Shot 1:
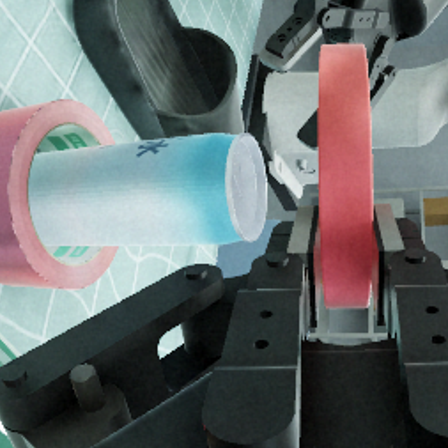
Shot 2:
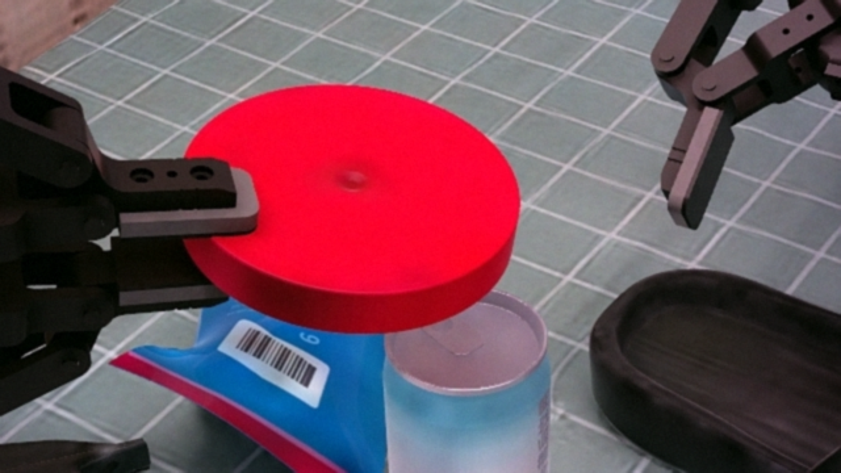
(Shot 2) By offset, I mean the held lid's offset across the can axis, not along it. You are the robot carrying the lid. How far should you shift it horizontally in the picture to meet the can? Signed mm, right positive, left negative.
+33 mm
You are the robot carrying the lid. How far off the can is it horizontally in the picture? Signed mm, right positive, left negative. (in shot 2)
-33 mm
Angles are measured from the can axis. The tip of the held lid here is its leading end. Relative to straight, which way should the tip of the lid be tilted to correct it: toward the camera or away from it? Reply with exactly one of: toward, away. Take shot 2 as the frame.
toward
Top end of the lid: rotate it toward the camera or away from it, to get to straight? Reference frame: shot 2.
Away
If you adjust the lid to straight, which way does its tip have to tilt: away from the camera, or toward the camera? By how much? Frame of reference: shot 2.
Toward the camera, 3 degrees
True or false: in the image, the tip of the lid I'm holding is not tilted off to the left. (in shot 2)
False
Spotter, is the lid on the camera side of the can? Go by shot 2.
No
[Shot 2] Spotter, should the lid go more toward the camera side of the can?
Yes
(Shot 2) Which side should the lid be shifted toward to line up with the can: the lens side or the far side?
the lens side
